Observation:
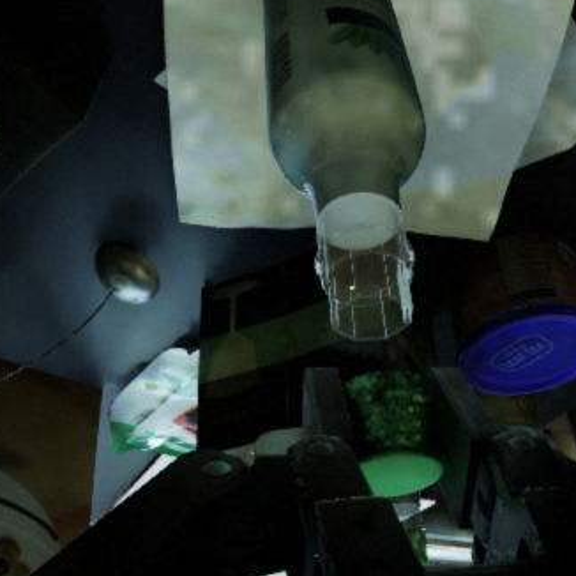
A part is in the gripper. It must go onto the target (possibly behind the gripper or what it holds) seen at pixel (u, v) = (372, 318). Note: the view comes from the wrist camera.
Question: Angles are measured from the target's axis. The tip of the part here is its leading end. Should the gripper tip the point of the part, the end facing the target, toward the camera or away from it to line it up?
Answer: Toward the camera
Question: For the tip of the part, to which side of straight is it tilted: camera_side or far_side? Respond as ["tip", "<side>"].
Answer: ["tip", "far_side"]
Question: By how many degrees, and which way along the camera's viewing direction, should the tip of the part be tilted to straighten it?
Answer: 2° toward the camera
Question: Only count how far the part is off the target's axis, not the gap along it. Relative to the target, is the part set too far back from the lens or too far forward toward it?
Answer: Too far back from the lens, 3.0 mm.
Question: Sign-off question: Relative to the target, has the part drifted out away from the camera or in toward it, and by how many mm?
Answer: Out away from the camera, 3.0 mm
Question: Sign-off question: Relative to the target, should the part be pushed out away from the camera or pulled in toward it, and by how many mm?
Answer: In toward the camera, 3.0 mm
